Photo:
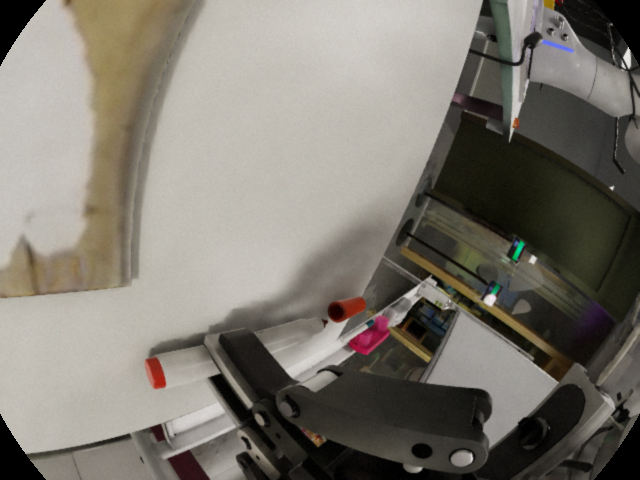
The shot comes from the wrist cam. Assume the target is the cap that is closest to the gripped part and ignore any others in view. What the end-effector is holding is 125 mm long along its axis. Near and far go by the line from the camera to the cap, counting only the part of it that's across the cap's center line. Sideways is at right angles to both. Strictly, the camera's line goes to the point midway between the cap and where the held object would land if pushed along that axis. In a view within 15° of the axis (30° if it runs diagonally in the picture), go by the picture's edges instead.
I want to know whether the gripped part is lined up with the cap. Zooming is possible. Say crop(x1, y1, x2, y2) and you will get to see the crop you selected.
crop(280, 270, 380, 370)
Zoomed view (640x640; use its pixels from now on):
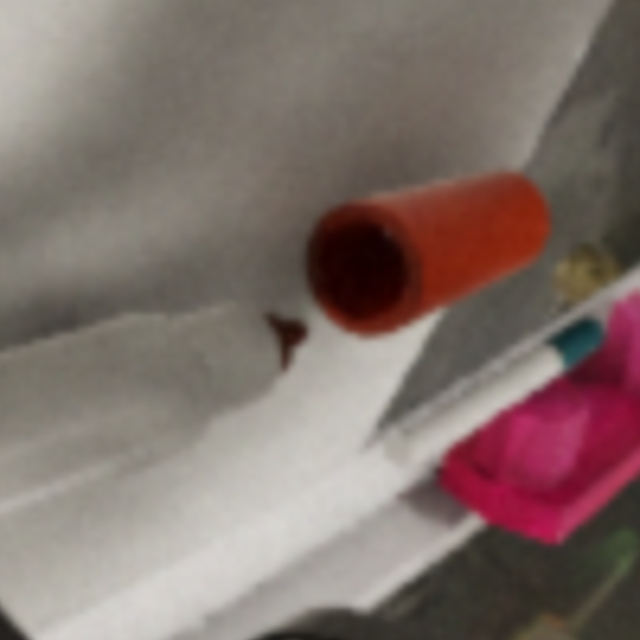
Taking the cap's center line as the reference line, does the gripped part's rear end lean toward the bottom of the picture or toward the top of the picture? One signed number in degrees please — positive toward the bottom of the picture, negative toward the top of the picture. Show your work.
Leading end at [306, 327]
30 mm back along its center line: [132, 392]
If it were straight, that would be at [134, 389]
The difference has a component of 2.7 px toward the bottom of the picture
At about 10.0 px/mm, that's 2.7 / 10.0 = 0.3 mm
Its rear end leans asin(0.3 / 30) = 1° that way, so its leading end points toward the top of the picture
So: 1
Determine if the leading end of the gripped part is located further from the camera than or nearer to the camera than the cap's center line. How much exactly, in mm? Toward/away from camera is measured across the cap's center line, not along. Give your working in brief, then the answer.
Leading end at [306, 327], cap at [361, 270]
Gap along the axis ≈ 8.2 mm
Pushed straight in, it lands at [346, 312]
Its miss has a component of 28.6 px further from the camera
Scale that way ≈ 7.03 px/mm
Offset = 28.6 / 7.03 = 4.1 mm
So: 4.1 mm further
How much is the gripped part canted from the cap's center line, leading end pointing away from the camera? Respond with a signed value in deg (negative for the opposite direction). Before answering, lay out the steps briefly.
If it were straight, the gripped part would be seen about 37° from end-on
It's seen about 38° from end-on
Its rear end leans 38 - 37 = 1° further from the camera, so its leading end points nearer to the camera
So: -1
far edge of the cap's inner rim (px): [321, 285]
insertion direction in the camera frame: [0.59, 0.05, 0.81]
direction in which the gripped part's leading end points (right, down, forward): [0.59, 0.04, 0.80]
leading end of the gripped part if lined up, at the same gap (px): [321, 284]
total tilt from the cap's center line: 1 degree
